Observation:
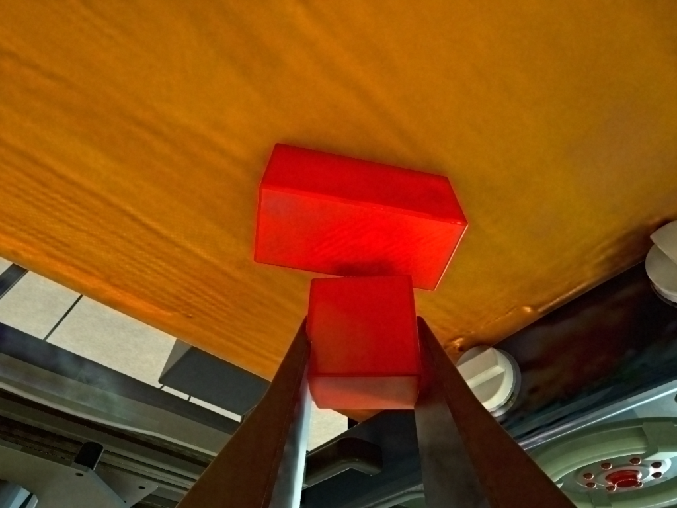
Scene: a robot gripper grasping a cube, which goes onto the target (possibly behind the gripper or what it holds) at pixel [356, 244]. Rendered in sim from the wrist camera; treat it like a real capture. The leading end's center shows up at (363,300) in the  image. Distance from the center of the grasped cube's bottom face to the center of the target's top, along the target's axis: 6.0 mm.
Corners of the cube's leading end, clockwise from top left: (309,276), (413,273), (409,320), (323,322)
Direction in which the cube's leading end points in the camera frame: [0.03, -0.79, 0.61]
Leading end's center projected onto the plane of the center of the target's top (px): (362,287)
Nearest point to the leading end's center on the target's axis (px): (356,256)
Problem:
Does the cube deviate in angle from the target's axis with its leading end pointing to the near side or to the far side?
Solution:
Near side
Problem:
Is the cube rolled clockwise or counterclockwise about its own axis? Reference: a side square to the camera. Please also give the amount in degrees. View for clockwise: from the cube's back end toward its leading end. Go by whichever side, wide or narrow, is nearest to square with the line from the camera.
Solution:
3 degrees counterclockwise
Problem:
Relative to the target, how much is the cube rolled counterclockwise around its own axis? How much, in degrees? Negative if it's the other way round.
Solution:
17
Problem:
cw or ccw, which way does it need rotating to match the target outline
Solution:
cw
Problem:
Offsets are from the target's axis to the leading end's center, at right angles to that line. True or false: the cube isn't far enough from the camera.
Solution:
False
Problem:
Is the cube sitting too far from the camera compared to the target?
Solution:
Yes
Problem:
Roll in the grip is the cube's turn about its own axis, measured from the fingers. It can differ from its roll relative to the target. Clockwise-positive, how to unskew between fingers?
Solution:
+6°
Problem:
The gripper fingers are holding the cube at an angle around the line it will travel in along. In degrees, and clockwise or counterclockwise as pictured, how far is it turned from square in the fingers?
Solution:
6 degrees, counterclockwise
